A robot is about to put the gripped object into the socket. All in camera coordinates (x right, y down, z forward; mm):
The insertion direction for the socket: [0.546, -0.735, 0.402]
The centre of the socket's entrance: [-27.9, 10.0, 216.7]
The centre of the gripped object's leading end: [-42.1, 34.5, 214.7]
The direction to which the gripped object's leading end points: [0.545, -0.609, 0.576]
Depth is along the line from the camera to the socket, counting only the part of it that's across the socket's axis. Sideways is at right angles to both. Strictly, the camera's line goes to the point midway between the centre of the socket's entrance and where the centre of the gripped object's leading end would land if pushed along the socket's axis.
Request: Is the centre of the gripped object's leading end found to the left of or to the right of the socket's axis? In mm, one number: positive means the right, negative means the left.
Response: 4

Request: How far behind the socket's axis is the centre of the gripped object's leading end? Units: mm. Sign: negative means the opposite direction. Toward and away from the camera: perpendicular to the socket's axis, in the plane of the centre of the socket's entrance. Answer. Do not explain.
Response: 9

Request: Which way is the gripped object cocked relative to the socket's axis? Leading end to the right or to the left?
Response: right

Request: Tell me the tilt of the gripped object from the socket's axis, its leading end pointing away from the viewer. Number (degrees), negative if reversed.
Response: 11
